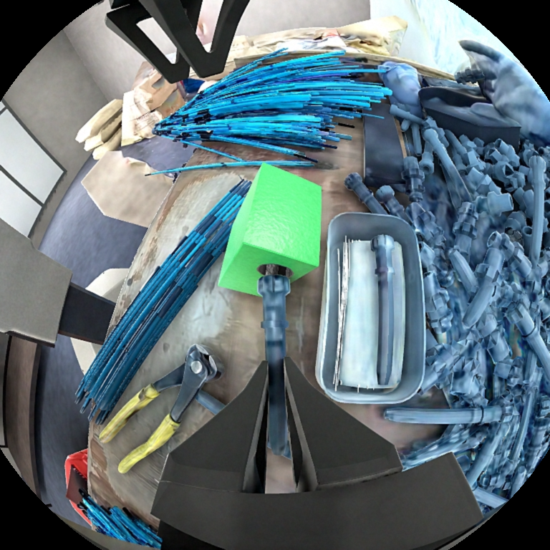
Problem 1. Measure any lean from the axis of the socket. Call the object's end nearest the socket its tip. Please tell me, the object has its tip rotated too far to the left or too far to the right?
Too far to the left.
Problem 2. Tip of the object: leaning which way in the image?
Left
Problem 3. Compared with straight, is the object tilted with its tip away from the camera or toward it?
It's tilted with its tip toward the camera.
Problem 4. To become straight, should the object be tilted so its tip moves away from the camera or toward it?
It should be tilted so its tip moves away from the camera.
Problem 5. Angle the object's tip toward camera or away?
away
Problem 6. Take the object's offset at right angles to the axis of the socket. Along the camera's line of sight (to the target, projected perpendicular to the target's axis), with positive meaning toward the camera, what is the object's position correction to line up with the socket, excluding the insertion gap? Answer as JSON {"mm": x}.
{"mm": 4.0}
